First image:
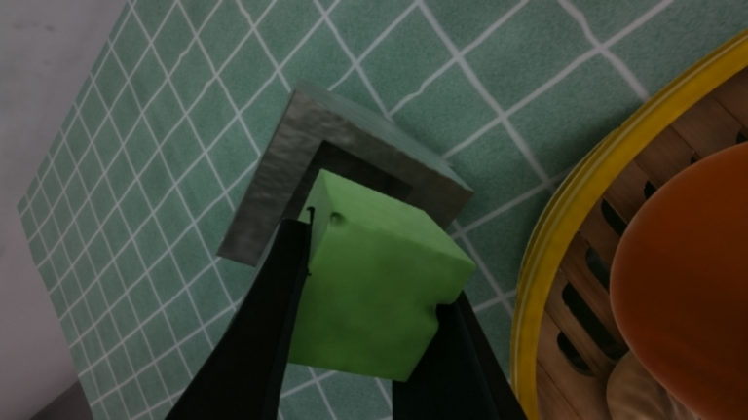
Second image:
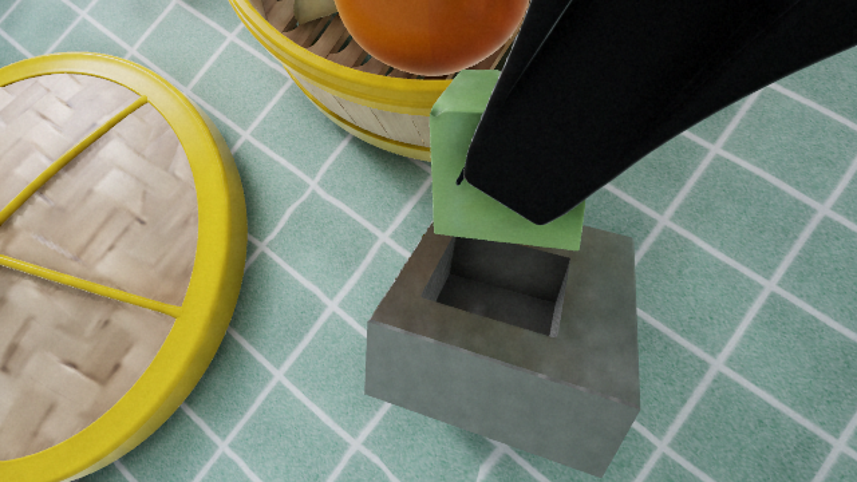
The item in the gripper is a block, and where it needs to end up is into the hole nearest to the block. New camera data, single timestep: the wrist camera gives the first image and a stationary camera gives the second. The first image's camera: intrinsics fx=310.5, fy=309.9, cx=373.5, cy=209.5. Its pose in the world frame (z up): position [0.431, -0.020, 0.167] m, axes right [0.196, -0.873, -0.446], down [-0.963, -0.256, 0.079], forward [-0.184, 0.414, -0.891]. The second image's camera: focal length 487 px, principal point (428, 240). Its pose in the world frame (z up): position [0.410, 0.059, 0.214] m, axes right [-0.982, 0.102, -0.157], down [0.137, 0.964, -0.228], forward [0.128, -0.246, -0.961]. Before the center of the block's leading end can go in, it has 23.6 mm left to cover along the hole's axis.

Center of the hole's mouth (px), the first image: (345, 207)
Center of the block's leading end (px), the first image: (351, 241)
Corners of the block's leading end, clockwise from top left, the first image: (320, 166), (425, 210), (375, 301), (272, 274)
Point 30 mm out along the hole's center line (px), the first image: (356, 259)
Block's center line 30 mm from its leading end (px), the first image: (376, 307)
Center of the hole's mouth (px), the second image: (500, 276)
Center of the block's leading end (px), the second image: (512, 209)
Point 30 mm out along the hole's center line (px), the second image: (522, 186)
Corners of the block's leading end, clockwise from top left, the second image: (461, 176), (580, 185), (580, 252), (433, 236)
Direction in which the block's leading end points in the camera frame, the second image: [0.04, 0.84, 0.54]
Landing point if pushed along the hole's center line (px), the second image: (496, 278)
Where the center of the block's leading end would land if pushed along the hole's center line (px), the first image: (343, 203)
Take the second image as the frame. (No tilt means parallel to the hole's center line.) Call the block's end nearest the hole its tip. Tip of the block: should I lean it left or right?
Left.
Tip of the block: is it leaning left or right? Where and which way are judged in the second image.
Right.
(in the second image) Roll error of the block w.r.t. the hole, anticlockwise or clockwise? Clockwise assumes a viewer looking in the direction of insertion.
Anticlockwise
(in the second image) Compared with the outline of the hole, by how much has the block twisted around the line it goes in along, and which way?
Anticlockwise, 4°.
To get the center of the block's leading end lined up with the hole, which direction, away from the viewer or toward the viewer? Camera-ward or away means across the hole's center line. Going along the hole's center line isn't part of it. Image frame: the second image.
Away
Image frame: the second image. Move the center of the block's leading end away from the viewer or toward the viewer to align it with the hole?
Away
